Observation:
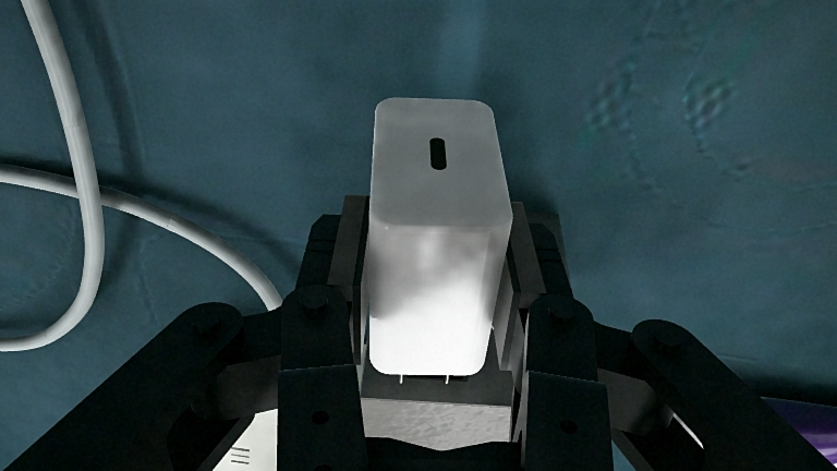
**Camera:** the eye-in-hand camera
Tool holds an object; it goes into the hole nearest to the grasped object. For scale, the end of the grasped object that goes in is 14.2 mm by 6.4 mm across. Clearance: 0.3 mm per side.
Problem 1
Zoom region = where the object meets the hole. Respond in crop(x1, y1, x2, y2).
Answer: crop(340, 250, 520, 430)
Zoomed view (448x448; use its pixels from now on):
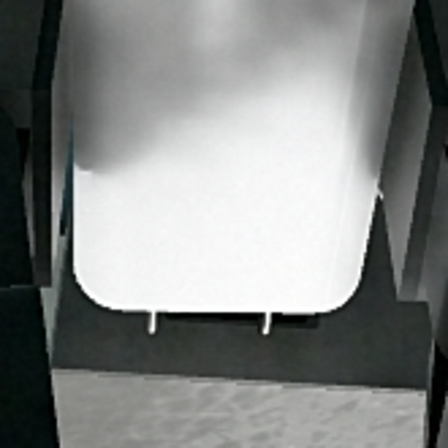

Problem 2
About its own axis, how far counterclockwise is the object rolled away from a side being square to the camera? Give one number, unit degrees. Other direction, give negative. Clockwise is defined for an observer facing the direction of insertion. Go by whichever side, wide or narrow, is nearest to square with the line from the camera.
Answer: +6

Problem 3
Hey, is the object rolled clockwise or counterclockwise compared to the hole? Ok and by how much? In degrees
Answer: Counterclockwise, 4 degrees

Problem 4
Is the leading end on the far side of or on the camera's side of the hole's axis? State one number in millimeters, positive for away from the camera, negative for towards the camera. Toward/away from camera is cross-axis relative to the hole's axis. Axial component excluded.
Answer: -4.0

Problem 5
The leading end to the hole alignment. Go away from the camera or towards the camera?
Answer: Away

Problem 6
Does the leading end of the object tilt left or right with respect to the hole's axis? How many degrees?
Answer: Left, 1 degree

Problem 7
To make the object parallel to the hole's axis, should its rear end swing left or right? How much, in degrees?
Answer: Left, 1 degree
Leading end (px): x=207, y=312
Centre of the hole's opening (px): x=242, y=294
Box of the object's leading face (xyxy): [144, 288, 271, 337]
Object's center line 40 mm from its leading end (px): x=230, y=66
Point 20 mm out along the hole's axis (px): x=252, y=182
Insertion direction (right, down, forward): [-0.03, 0.74, 0.67]
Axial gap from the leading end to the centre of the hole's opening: 1.6 mm
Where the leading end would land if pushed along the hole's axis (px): x=206, y=320
